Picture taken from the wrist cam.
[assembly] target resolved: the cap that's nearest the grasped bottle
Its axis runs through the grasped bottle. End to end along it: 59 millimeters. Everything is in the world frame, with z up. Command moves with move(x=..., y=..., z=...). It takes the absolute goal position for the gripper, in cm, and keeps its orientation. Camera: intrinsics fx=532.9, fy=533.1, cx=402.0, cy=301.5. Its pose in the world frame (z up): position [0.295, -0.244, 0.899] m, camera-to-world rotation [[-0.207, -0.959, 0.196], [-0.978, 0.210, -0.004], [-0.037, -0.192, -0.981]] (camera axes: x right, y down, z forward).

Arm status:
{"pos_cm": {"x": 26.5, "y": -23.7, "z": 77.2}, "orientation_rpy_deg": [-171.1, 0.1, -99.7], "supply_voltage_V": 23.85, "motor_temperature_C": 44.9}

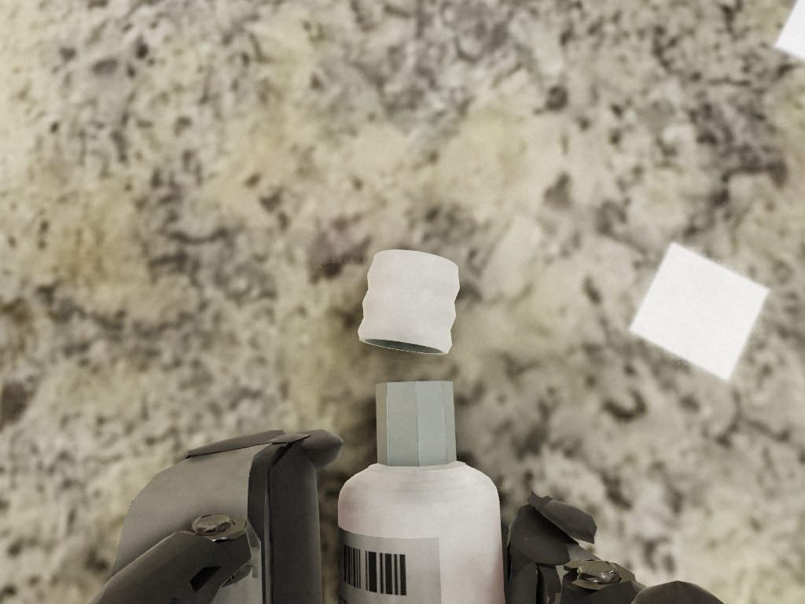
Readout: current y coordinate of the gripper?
-23.7 cm
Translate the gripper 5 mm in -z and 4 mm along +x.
move(x=26.9, y=-23.7, z=76.7)
